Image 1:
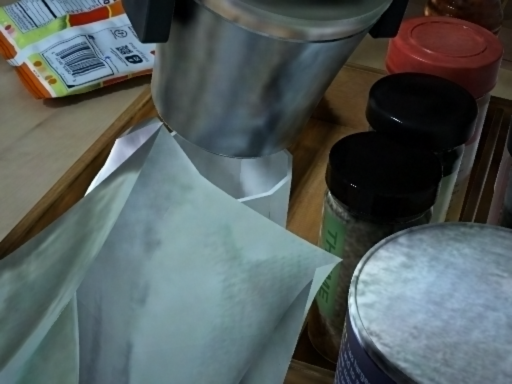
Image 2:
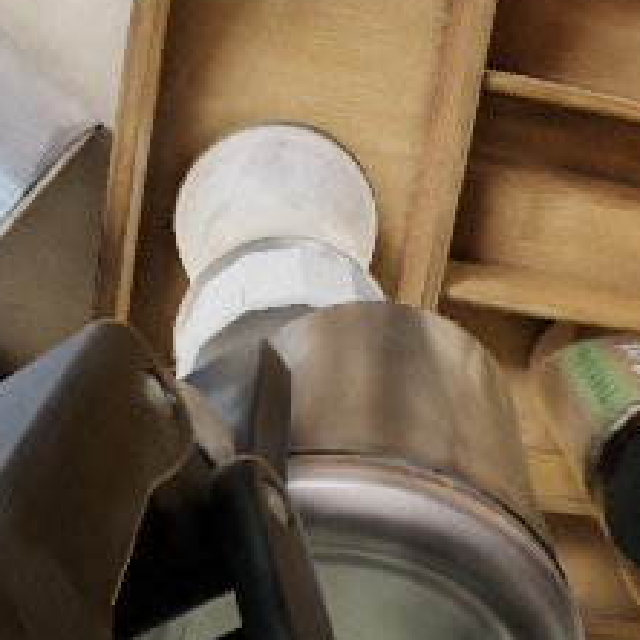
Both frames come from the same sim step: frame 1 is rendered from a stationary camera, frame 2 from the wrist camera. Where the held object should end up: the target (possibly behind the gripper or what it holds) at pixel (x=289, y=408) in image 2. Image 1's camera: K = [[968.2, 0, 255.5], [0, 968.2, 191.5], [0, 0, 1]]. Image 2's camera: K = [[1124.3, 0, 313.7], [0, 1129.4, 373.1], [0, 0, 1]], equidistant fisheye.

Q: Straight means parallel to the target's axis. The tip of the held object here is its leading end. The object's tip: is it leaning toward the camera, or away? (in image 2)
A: toward

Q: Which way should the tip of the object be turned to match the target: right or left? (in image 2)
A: Left

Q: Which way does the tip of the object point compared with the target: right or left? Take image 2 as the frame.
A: Right

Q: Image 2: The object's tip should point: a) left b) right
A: a

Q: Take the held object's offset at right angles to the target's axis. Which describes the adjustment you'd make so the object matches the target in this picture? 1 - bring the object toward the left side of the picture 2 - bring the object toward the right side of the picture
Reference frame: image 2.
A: 1

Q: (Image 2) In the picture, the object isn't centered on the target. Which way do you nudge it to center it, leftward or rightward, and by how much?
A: Leftward, 15 mm
